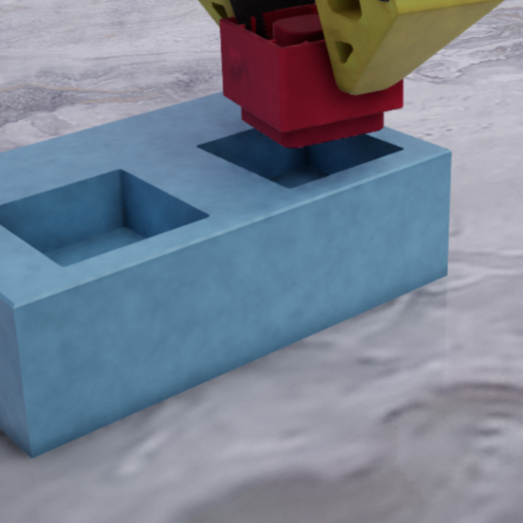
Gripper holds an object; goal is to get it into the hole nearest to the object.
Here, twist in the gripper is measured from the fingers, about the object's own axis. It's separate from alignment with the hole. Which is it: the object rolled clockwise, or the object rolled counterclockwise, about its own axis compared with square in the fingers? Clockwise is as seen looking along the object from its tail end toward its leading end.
Clockwise

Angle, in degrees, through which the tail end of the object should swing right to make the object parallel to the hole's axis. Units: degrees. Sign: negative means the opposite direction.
1

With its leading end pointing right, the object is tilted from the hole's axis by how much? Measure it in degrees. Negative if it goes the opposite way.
1

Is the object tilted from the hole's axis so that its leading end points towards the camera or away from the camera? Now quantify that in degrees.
Towards, 1°

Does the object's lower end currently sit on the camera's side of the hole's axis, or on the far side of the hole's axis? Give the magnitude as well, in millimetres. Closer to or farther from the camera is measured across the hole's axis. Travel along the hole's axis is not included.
Far side, 2.2 mm

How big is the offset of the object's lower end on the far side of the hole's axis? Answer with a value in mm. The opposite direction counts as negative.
2.2

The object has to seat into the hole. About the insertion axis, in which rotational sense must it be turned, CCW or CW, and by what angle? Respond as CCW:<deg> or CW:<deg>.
CCW:12

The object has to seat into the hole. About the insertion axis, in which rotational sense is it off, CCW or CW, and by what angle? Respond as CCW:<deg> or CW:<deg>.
CW:12

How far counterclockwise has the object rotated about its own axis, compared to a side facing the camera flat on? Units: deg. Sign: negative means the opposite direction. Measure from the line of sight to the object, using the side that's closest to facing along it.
28
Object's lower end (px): (311, 123)
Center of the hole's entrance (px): (298, 147)
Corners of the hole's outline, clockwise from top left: (194, 146), (306, 112), (405, 148), (289, 189)
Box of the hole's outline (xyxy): [194, 112, 405, 189]
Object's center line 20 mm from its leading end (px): (309, 41)
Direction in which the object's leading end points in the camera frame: [0.05, 0.93, 0.37]
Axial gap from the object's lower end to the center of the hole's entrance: 5.2 mm
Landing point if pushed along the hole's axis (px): (311, 143)
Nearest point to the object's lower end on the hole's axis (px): (298, 127)
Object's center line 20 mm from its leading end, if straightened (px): (310, 42)
